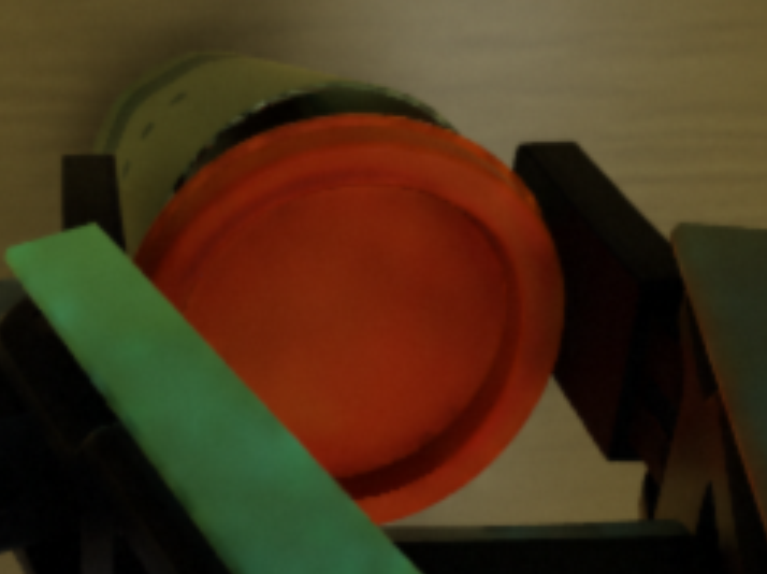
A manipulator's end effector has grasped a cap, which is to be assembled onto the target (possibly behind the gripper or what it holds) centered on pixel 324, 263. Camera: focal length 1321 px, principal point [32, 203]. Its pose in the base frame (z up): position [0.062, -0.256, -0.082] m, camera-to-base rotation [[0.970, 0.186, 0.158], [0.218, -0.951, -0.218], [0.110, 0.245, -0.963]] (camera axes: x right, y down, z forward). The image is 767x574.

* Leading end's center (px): [335, 321]
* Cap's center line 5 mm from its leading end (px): [345, 341]
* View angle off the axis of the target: 25 degrees
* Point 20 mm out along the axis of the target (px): [383, 316]
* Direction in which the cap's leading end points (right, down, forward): [-0.02, -0.37, 0.93]
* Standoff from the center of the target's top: 9.0 mm
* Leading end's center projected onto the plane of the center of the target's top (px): [311, 297]
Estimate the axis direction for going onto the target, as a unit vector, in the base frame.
[0.00, 0.00, -1.00]
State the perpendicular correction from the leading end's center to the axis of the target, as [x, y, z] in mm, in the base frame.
[0.4, 4.6, 0.0]
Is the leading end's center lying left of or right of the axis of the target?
Left
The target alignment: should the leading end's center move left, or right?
Right
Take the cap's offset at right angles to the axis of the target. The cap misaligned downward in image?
Yes
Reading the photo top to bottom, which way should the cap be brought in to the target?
Toward the top
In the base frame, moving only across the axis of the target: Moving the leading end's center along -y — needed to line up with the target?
No
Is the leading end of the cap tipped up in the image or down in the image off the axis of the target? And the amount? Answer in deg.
Up, 7 degrees
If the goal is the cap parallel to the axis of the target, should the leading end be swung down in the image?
Yes
